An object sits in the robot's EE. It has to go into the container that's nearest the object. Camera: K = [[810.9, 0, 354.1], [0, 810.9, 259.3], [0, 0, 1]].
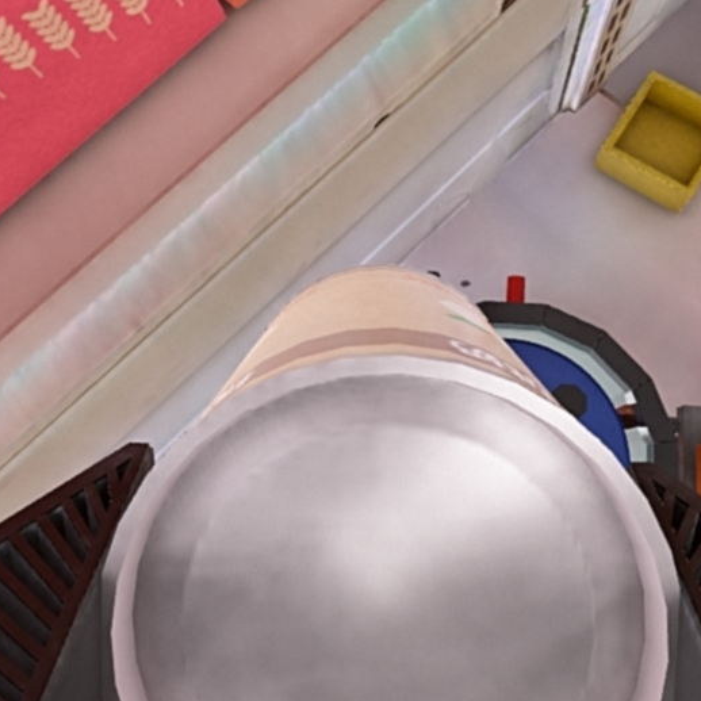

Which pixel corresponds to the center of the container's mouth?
(510, 460)
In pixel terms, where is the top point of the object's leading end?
(378, 263)
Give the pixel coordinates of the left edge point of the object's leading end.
(249, 397)
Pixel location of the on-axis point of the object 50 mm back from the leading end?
(381, 465)
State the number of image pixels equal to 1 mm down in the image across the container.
4.3
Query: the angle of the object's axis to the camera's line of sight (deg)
14°
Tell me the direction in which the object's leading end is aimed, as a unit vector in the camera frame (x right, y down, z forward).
[0.02, -0.09, 1.00]
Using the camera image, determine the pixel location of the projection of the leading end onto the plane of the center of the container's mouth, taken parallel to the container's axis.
(383, 397)
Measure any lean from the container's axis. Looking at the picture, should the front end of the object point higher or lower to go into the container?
lower
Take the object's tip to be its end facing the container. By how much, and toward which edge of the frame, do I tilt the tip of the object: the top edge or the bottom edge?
20° toward the bottom edge
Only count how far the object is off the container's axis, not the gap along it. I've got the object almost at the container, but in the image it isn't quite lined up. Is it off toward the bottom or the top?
top
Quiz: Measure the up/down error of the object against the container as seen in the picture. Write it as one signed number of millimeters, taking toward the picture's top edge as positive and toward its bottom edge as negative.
+15.2 mm
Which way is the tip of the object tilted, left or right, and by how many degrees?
Left, 5 degrees
